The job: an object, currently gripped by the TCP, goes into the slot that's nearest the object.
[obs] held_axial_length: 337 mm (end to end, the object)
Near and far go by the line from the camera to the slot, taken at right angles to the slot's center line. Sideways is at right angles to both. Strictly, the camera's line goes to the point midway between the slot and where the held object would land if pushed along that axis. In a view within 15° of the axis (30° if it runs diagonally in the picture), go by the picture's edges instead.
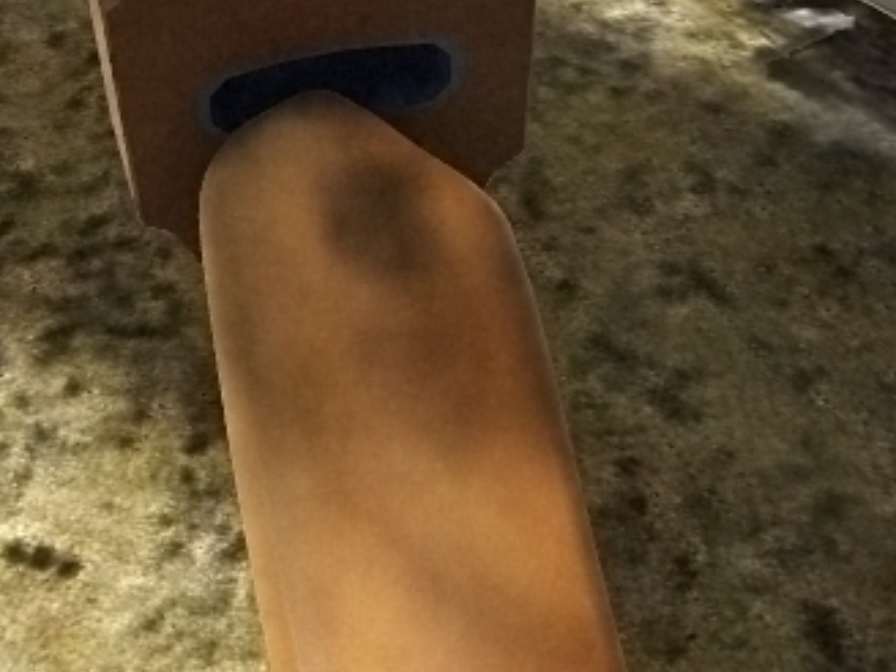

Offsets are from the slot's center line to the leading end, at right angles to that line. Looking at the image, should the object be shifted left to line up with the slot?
No

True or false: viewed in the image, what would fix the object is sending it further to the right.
True

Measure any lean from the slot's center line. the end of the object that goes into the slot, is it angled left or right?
right

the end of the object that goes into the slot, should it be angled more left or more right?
left

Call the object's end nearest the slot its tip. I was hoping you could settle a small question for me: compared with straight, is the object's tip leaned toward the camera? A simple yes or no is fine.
No

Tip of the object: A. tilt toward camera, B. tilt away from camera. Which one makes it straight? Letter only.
A

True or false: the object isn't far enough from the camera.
False
